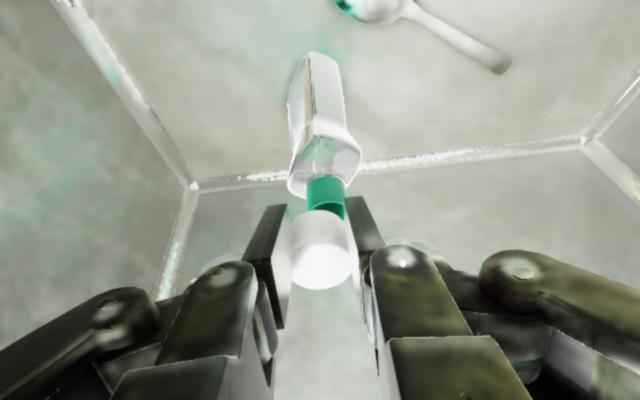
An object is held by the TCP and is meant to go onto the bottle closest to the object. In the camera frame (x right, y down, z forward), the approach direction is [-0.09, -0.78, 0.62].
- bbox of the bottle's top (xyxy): [307, 201, 349, 226]

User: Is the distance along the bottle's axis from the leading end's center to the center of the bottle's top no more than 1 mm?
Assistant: no
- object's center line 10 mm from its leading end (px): (319, 251)
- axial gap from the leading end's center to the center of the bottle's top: 17.7 mm
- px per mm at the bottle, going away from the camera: 1.2

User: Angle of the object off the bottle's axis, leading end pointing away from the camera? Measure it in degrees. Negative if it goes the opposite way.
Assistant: +17.1

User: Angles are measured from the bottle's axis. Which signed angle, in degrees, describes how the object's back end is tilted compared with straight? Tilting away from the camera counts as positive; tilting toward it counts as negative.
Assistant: -17.1°
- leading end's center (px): (316, 233)
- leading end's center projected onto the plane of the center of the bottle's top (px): (313, 199)
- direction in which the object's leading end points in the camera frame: [-0.09, -0.56, 0.82]
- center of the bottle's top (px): (328, 214)

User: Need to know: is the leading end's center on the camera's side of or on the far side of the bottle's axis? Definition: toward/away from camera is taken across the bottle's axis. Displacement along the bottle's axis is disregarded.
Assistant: camera's side

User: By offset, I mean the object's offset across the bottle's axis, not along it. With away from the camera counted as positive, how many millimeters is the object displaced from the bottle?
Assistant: -12.9 mm
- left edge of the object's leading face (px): (287, 237)
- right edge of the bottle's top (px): (349, 211)
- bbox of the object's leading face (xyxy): [287, 209, 345, 254]
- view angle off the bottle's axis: 54.7°
